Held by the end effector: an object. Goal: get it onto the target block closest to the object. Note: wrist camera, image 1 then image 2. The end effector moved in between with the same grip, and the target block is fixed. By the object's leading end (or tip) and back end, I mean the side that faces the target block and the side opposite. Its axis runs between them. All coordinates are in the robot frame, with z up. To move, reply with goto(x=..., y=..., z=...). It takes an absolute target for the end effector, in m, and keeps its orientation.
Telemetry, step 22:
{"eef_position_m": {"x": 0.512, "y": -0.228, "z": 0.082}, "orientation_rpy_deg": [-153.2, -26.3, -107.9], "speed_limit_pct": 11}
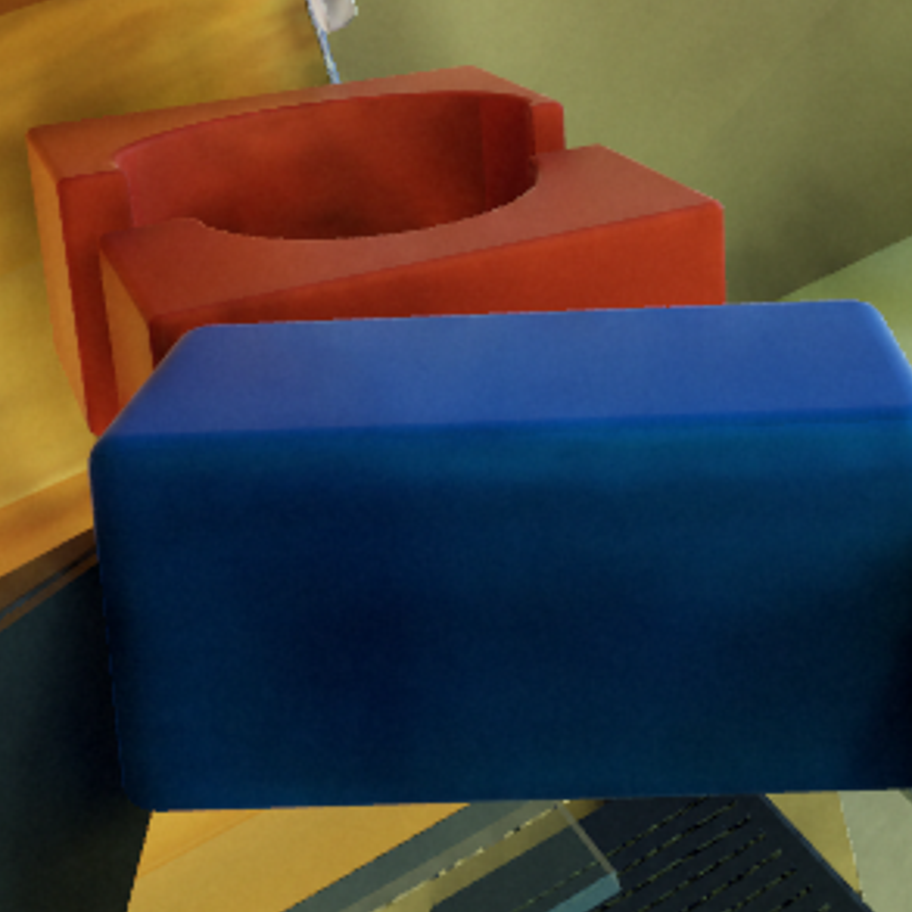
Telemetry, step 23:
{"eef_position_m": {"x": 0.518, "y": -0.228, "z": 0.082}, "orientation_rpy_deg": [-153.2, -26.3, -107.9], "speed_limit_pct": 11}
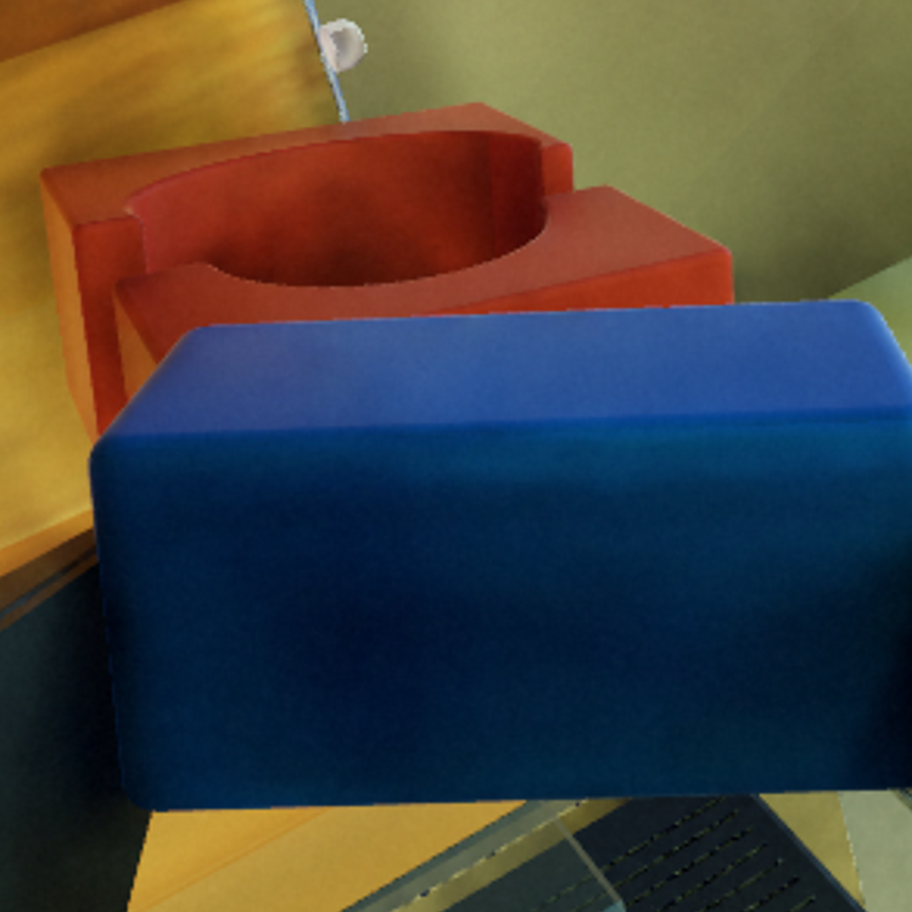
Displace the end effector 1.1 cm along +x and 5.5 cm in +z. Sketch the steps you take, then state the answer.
Now at {"x": 0.518, "y": -0.228, "z": 0.082}
Move by {"x": 0.011, "y": 0.000, "z": 0.055}
x: 0.518 + 0.011 = 0.529
y: -0.228 + 0.000 = -0.228
z: 0.082 + 0.055 = 0.137
=> goto(x=0.529, y=-0.228, z=0.137)

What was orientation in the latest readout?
[-153.2, -26.3, -107.9]

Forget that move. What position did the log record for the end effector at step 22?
{"x": 0.512, "y": -0.228, "z": 0.082}
